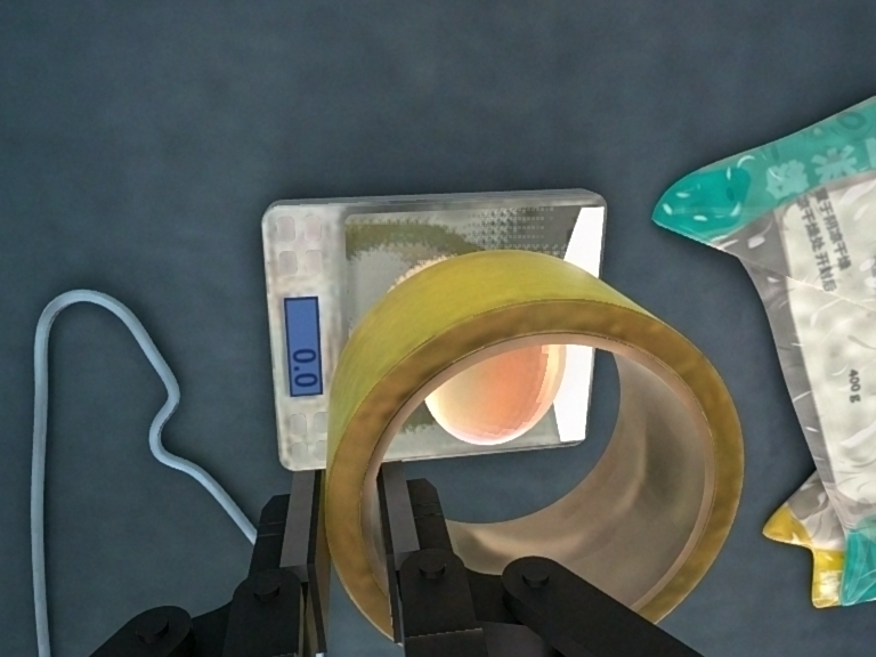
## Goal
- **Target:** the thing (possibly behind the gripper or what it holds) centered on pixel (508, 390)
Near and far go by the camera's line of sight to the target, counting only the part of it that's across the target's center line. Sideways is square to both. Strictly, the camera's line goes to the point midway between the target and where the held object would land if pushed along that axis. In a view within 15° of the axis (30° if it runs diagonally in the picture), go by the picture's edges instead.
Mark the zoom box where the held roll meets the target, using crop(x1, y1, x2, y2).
crop(200, 100, 730, 630)
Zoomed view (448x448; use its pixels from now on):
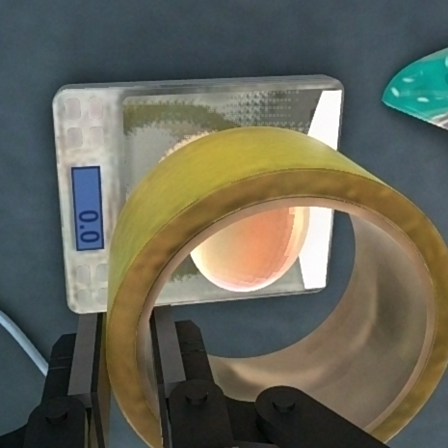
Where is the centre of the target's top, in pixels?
(260, 245)
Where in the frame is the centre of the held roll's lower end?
(249, 263)
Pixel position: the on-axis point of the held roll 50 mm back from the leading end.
(287, 338)
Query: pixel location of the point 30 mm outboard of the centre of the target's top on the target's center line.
(283, 283)
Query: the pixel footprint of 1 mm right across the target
2.7
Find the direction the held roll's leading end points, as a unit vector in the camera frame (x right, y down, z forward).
[-0.14, -0.31, 0.94]
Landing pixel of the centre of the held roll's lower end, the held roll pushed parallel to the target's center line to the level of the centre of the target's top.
(247, 258)
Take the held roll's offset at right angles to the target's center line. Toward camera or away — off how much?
2.0 mm away from the camera.
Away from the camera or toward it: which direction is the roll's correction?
Toward the camera.
